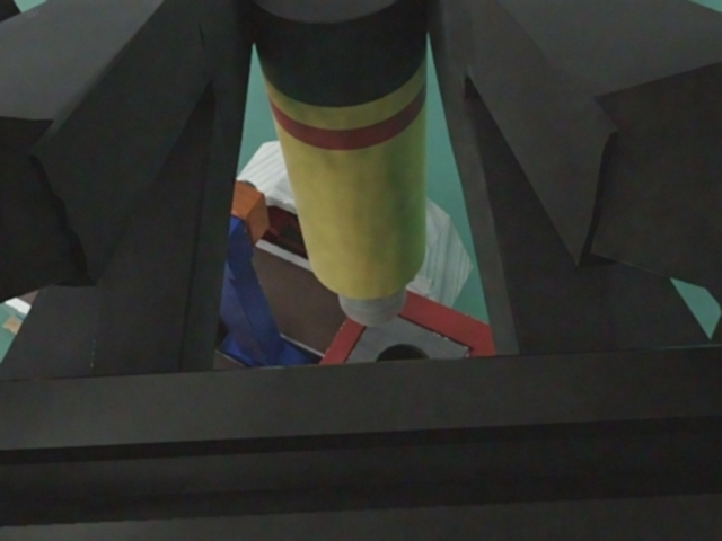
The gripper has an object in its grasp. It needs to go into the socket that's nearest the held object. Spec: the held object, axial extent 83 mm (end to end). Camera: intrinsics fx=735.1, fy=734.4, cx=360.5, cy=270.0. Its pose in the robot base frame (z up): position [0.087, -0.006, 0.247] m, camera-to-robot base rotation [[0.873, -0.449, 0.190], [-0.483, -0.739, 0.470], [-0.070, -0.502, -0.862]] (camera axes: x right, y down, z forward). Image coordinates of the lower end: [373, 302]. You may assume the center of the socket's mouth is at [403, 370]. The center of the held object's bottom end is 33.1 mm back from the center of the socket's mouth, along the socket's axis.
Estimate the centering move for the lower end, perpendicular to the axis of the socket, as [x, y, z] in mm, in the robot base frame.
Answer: [3.8, -4.4, 0.0]

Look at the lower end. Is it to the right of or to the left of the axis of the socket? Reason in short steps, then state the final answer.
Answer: Lower end at [373, 302], socket at [403, 370]
Gap along the axis ≈ 33.1 mm
Pushed straight in, it lands at [381, 363]
Its miss has a component of 21.4 px left
Scale that way ≈ 4.02 px/mm
Offset = 21.4 / 4.02 = 5.3 mm
Answer: Left

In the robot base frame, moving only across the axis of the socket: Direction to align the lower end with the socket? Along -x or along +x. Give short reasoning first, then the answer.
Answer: Move right ≈ 5.3 mm, along [0.90, -0.43, 0.00]
Move to the far side ≈ -2.4 mm, along [0.43, 0.90, 0.00]
x: 5.3 × 0.9 + -2.4 × 0.43 = 3.7 mm
Answer: +x

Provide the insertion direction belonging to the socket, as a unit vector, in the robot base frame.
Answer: [0.00, 0.00, -1.00]

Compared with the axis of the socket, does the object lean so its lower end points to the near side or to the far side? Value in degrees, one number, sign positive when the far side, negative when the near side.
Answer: -1

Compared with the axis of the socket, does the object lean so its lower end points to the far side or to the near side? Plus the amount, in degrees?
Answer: Near side, 1 degree

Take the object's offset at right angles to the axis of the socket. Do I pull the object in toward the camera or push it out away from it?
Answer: Pull it in toward the camera, 2.4 mm.

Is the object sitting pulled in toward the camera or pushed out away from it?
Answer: Pushed out away from the camera, 2.4 mm.

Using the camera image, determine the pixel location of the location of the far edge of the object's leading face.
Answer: [371, 276]

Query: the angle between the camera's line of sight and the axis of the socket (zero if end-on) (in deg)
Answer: 22 degrees

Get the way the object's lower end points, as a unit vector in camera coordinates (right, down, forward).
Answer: [0.07, 0.51, 0.85]

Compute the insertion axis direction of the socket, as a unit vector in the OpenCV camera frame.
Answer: [0.07, 0.50, 0.86]

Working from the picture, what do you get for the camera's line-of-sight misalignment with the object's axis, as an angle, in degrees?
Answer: 29 degrees

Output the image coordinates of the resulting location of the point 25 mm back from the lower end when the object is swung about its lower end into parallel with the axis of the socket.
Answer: [366, 238]

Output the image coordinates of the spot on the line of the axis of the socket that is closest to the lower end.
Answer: [399, 309]
